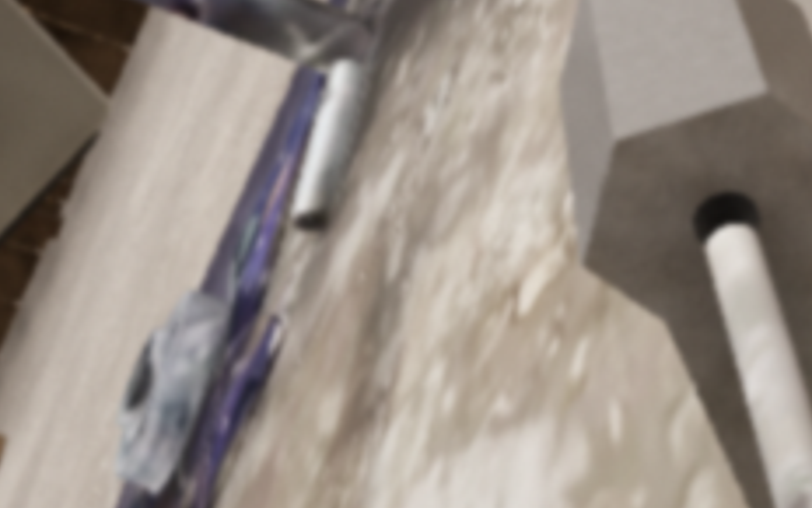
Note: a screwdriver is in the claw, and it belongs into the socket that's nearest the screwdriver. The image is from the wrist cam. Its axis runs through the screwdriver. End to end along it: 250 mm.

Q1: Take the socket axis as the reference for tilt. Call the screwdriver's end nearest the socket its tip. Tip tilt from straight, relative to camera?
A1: 6° toward the camera.
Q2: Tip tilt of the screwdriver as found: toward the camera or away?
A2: As found, the tip is tilted 6° toward the camera.
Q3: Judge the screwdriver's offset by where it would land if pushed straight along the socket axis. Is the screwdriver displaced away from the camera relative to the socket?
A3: No
